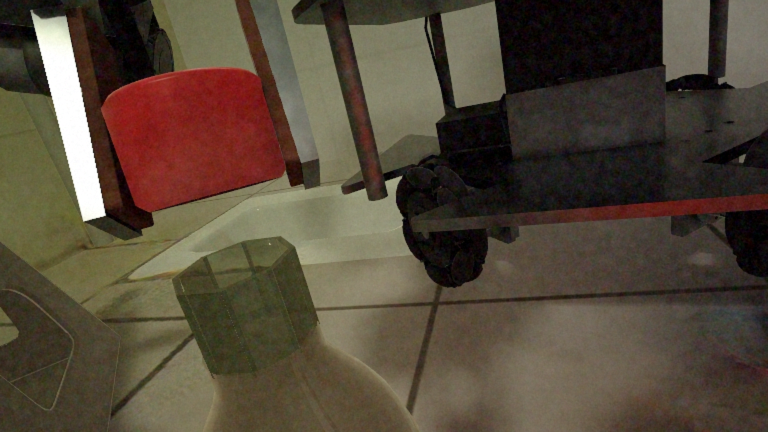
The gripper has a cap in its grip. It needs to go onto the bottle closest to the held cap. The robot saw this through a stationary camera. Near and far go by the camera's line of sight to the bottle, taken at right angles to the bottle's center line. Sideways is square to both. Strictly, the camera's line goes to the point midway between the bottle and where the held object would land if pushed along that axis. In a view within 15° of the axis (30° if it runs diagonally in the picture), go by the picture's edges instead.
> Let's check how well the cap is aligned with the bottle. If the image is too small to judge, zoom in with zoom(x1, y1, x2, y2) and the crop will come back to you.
zoom(50, 0, 400, 350)
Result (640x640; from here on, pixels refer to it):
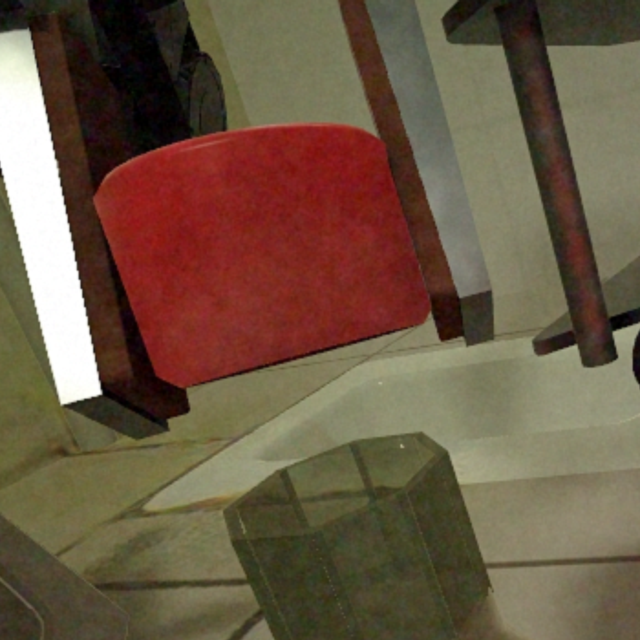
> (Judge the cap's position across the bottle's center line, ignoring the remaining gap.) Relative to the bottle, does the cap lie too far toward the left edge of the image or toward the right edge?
It lies too far toward the right edge.
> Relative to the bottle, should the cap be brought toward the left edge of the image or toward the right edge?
It should be brought toward the left edge.
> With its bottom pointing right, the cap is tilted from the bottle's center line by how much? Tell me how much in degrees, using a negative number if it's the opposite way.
-2.2
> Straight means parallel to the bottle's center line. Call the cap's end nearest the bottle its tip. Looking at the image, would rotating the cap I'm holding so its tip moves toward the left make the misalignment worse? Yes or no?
Yes
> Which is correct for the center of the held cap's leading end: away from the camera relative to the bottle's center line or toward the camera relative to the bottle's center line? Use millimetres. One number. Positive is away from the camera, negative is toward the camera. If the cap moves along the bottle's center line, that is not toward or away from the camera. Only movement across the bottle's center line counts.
7.1
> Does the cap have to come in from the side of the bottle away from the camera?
Yes
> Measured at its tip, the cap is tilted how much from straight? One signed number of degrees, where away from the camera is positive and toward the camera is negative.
-11.4°
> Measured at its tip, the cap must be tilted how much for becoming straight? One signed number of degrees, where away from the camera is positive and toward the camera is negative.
+11.4°
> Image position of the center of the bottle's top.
(336, 480)
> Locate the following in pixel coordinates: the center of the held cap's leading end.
(309, 354)
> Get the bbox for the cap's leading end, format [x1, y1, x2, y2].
[167, 320, 435, 392]
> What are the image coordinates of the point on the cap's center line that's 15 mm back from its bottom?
(268, 229)
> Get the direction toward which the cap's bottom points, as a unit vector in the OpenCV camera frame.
[0.26, 0.96, 0.13]
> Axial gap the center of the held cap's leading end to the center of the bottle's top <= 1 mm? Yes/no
No
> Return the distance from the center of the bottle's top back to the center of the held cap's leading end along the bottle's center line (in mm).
13.5
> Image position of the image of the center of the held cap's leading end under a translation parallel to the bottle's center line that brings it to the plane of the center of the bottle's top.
(347, 456)
